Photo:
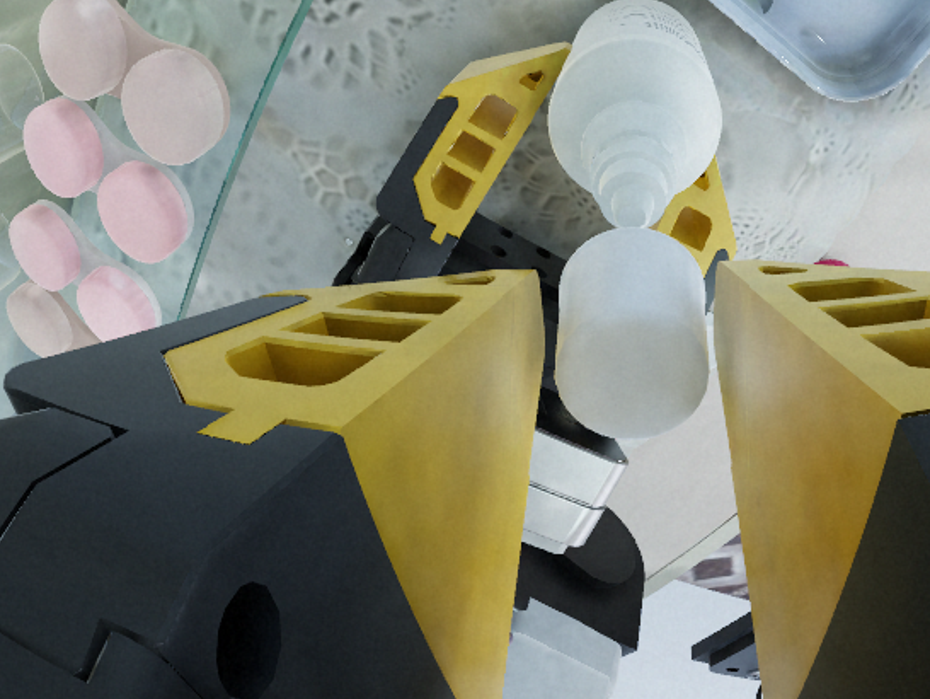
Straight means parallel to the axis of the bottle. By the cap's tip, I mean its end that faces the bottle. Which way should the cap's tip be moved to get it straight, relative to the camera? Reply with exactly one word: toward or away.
toward

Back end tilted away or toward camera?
toward

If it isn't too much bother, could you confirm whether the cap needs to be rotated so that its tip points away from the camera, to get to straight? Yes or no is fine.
No

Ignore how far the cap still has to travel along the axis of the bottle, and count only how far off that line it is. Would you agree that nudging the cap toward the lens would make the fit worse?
No

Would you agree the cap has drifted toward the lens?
No

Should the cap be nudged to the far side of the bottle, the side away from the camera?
No
